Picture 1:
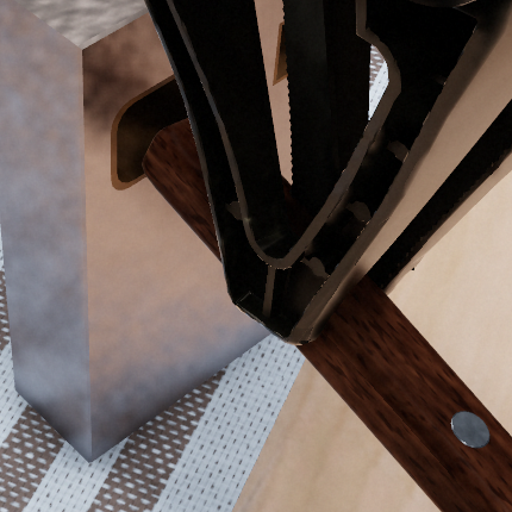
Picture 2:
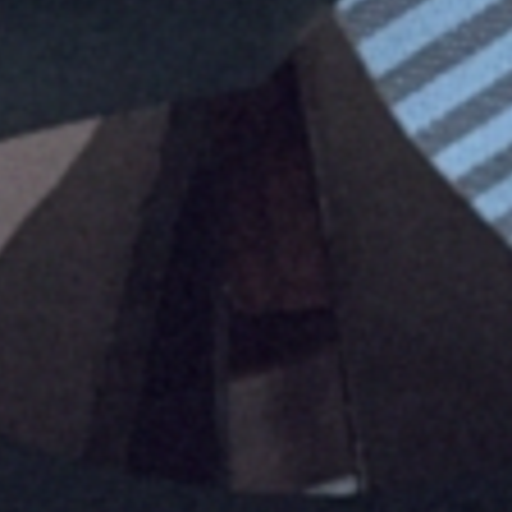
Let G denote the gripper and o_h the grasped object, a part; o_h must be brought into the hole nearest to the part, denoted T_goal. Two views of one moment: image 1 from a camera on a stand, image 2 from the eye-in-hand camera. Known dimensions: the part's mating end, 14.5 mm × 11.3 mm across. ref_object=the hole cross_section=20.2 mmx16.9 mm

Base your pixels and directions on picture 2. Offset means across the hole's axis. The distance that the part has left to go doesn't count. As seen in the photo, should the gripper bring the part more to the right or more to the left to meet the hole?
It should bring it more to the left.
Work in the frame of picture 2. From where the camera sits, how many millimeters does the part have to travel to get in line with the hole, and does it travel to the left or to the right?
2.2 mm, to the left
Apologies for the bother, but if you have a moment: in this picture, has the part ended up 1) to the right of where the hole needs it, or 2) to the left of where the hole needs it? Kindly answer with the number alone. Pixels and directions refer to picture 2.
1
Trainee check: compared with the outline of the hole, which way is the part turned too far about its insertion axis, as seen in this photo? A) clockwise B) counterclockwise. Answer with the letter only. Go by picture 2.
A
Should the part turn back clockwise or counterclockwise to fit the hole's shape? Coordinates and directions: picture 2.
counterclockwise
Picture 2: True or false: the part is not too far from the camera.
True
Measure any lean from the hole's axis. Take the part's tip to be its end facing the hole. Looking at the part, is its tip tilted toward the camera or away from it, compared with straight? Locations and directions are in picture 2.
toward
